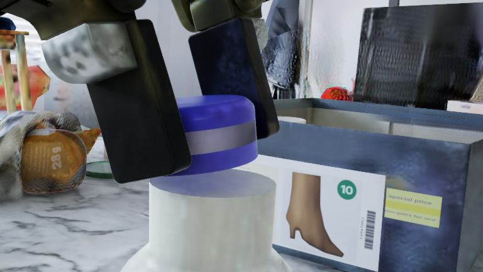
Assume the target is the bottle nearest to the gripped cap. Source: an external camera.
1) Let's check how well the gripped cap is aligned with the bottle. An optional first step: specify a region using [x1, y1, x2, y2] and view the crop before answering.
[70, 2, 340, 272]
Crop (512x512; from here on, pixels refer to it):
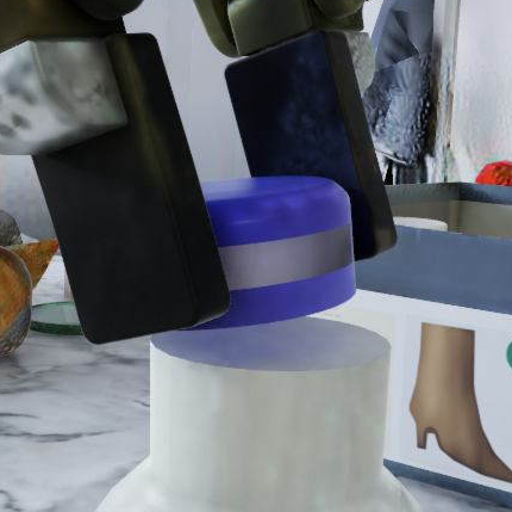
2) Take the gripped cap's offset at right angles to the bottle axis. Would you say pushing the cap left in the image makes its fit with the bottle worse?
Yes
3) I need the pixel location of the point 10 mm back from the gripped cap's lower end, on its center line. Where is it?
(223, 237)
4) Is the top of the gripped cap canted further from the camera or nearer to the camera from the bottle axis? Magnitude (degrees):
nearer, 0.1°
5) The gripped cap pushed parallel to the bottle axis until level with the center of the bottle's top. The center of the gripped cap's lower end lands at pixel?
(229, 331)
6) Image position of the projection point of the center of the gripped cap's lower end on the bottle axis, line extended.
(273, 309)
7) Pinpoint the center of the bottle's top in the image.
(272, 339)
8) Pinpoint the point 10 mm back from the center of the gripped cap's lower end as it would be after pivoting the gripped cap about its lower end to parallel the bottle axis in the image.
(232, 237)
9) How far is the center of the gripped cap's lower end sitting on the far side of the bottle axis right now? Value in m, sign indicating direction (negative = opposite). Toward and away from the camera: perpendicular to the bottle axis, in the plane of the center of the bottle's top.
0.0042
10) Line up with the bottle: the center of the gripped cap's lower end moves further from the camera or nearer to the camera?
nearer
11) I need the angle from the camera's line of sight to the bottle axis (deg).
76.5°
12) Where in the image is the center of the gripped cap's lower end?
(230, 302)
